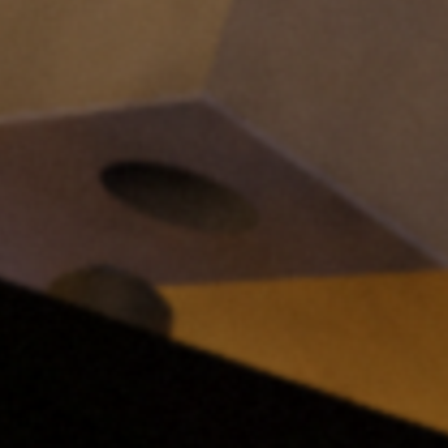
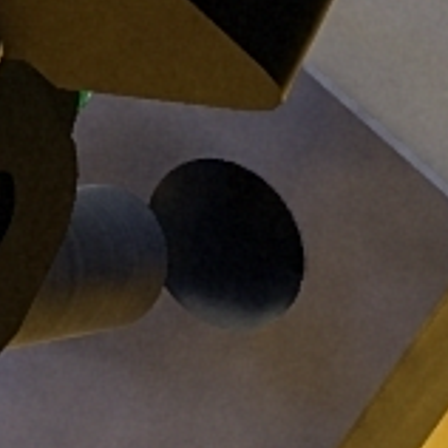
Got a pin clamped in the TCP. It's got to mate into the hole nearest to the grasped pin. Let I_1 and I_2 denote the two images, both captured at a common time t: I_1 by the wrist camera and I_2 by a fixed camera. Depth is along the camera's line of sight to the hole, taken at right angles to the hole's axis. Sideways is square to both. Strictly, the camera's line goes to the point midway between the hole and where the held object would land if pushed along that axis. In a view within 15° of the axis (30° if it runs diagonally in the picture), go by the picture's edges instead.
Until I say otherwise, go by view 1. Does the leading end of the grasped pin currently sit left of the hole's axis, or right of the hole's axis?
left
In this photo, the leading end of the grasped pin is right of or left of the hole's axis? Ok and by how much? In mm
left, 3 mm
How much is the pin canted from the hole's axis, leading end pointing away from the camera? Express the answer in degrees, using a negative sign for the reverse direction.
15
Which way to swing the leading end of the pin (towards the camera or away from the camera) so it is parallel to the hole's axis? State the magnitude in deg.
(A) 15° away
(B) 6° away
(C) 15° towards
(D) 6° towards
C
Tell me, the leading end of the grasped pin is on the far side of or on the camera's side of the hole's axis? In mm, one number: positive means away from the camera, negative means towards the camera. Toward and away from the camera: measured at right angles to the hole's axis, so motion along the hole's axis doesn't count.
-3
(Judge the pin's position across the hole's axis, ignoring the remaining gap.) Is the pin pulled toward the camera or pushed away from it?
pulled
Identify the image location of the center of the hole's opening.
(179, 198)
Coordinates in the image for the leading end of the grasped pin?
(113, 292)
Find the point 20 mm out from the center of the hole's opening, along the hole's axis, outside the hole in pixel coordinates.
(105, 435)
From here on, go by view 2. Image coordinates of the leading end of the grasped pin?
(114, 255)
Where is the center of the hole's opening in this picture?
(224, 245)
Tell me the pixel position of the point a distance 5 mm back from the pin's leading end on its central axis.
(78, 261)
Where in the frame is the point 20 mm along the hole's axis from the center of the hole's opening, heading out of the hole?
(74, 344)
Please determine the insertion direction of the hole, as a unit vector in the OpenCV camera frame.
[0.50, -0.35, 0.79]
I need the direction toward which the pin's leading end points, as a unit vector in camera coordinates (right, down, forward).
[0.46, -0.09, 0.88]
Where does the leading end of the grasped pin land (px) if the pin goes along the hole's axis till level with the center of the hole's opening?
(187, 208)
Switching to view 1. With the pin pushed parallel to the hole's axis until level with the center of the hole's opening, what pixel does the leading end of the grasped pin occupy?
(149, 176)
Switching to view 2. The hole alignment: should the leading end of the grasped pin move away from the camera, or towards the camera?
towards
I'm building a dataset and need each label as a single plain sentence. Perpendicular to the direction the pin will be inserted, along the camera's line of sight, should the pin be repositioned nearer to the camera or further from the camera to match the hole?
It should be repositioned nearer to the camera.
